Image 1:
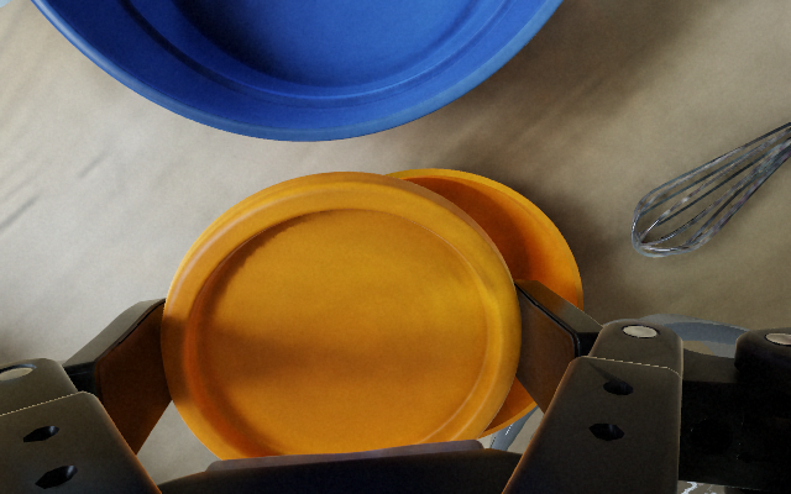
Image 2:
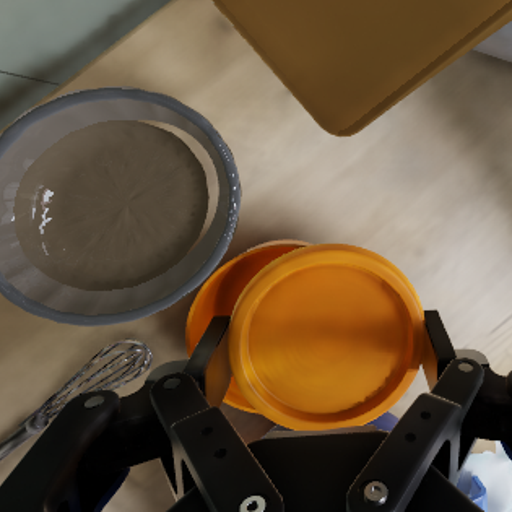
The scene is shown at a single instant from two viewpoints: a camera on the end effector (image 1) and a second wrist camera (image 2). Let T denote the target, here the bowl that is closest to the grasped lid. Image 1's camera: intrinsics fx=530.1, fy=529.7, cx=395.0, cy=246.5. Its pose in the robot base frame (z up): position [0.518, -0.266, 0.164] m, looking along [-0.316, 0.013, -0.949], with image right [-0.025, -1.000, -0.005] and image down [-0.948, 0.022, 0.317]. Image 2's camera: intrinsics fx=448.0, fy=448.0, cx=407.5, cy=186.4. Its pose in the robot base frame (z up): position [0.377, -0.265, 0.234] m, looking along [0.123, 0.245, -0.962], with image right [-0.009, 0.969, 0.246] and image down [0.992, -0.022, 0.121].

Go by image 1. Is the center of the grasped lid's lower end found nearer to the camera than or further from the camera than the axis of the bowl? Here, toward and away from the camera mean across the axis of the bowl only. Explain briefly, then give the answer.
Image 1: leading end at (346, 342), bowl at (426, 320)
Image 2: leading end at (329, 336), bowl at (283, 330)
Let g be the gap along the axis, d the offset away from image 1's camera, and s the offset to the right in image 1
s ≈ -18.4 mm
In image 1 it looks 2.9 mm out along the axis: 0.45 g + 0.88 d + 0.14 s = 2.9
In image 2 it looks 2.9 mm out along the axis: 0.41 g - 0.91 d = 2.9
Solving: g = 9.8 mm, d = 1.2 mm
=> Further
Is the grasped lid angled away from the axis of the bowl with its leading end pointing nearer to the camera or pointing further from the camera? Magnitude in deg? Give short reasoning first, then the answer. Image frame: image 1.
If it were straight, the grasped lid would be seen about 29° from end-on
It's seen about 29° from end-on
Its tail end leans 29 - 29 = 0°
=> 0°
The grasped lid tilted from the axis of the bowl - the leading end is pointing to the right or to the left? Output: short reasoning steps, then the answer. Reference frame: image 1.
Leading end at (346, 342)
10 mm back along its center line: (347, 366)
If it were straight, that would be at (342, 365)
The difference has a component of 5.1 px to the right
At about 4.81 px/mm, that's 5.1 / 4.81 = 1.1 mm
Its tail end leans asin(1.1 / 10) = 6° that way, so its leading end points to the left
=> Left
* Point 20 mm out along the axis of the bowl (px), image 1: (431, 364)
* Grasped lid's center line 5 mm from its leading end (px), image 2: (329, 342)
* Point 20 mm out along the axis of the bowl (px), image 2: (282, 353)
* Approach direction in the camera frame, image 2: [-0.25, -0.12, 0.96]
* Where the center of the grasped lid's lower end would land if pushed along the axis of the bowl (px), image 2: (328, 326)
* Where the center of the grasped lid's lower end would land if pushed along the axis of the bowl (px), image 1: (350, 322)
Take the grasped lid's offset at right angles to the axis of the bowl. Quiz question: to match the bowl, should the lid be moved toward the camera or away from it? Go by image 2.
Toward it
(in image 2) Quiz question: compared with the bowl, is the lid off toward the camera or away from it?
Away from it
